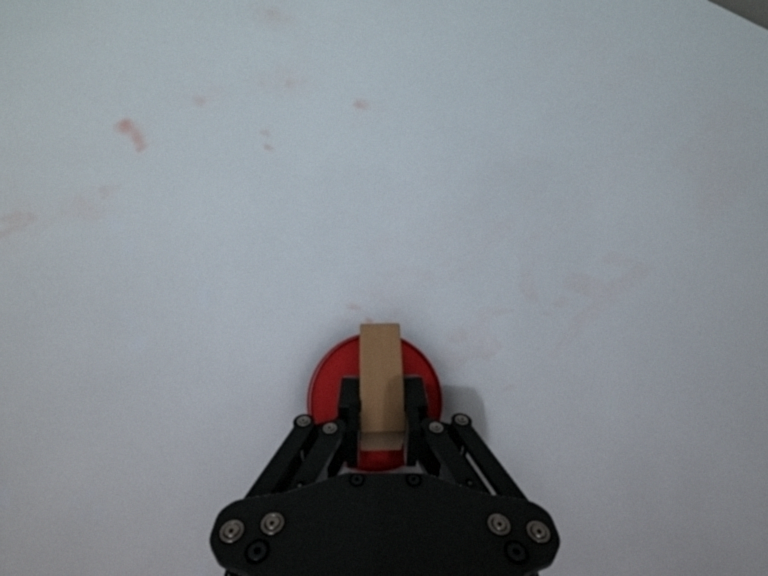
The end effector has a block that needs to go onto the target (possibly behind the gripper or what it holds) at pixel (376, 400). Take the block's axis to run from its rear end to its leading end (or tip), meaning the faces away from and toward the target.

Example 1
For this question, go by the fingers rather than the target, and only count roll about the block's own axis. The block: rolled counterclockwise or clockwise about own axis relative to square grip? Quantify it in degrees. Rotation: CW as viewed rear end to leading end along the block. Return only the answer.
counterclockwise, 1°
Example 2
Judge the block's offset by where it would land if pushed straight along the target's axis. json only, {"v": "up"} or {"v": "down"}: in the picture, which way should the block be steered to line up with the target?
{"v": "down"}
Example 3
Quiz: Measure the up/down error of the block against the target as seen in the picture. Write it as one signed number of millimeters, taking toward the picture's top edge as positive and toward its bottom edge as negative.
+0.7 mm
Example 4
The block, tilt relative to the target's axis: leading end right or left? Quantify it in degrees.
right, 5°
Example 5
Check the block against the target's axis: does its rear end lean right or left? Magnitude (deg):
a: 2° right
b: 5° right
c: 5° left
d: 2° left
c
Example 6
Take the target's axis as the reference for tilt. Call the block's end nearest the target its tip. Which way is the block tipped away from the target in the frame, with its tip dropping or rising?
dropping
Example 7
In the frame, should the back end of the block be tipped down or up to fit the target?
down
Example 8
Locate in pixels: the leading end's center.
(379, 398)
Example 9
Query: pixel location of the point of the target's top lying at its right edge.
(443, 400)
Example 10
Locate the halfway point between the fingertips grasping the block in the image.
(380, 386)
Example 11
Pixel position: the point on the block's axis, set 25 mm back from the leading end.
(381, 377)
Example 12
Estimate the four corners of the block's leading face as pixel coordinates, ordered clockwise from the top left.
(360, 352), (395, 352), (401, 450), (360, 451)
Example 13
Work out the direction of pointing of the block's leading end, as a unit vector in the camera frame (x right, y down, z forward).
[-0.03, 0.55, 0.83]
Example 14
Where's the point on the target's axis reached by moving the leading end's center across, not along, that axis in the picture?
(379, 400)
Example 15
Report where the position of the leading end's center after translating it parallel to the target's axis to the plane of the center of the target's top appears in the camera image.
(377, 398)
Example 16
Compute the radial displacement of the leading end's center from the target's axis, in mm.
0.7 mm
